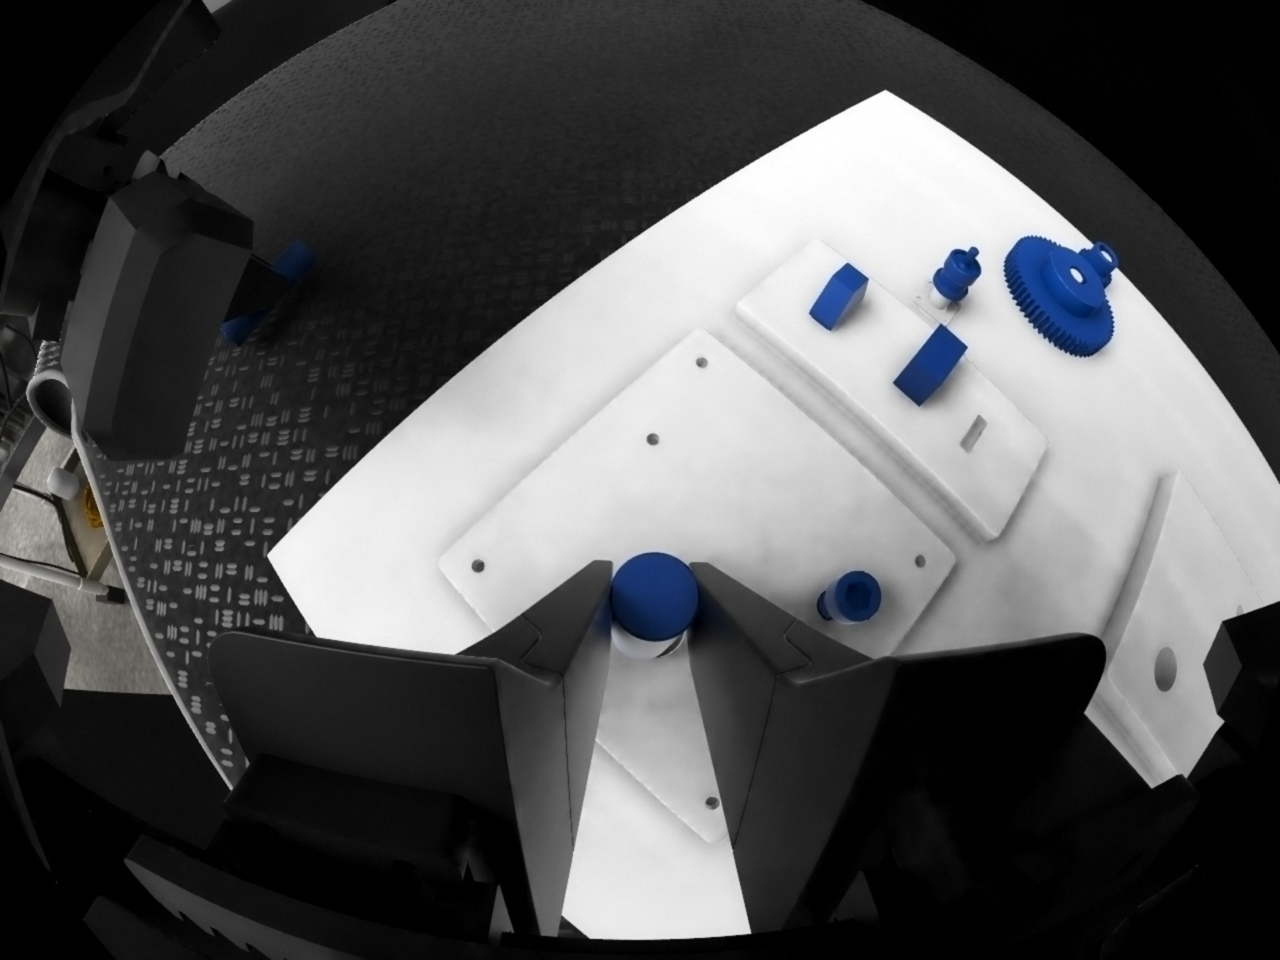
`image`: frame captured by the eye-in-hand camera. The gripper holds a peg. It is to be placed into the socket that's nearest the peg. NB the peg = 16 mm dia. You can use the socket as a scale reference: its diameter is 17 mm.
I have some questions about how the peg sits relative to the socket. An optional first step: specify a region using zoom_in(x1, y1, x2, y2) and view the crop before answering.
zoom_in(550, 540, 720, 710)
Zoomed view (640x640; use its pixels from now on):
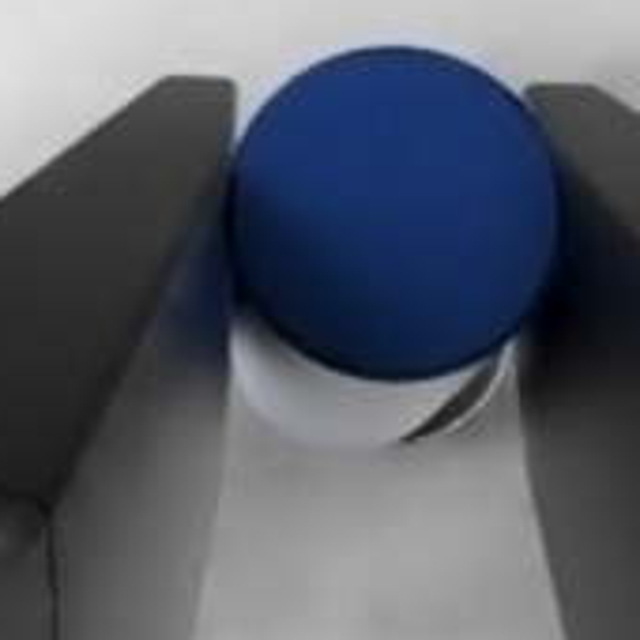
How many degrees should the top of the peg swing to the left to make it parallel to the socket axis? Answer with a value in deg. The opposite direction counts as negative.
2
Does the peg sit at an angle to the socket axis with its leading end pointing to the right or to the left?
Left
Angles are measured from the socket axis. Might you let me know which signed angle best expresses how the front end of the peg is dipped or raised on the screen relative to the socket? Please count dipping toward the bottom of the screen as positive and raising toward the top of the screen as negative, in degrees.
+4°
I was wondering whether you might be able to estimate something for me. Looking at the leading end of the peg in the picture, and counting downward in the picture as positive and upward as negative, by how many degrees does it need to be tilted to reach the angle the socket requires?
-4°
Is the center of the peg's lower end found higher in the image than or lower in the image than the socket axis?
Lower
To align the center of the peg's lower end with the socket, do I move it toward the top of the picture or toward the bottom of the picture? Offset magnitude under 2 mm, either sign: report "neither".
neither
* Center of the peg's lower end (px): (346,338)
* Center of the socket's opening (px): (392,320)
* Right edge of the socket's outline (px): (516,319)
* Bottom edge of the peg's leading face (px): (346,452)
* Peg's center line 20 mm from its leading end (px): (361,298)
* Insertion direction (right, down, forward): [0.00, 0.32, 0.95]
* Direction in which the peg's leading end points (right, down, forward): [-0.04, 0.39, 0.92]
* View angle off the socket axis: 4 degrees
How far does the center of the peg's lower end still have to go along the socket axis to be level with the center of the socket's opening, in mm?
Unclear from nearly end-on: probably 0 to 7 mm. A look from the side would settle it.
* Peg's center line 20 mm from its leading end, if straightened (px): (347,322)
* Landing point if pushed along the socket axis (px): (345,340)
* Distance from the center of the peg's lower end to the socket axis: 3.6 mm
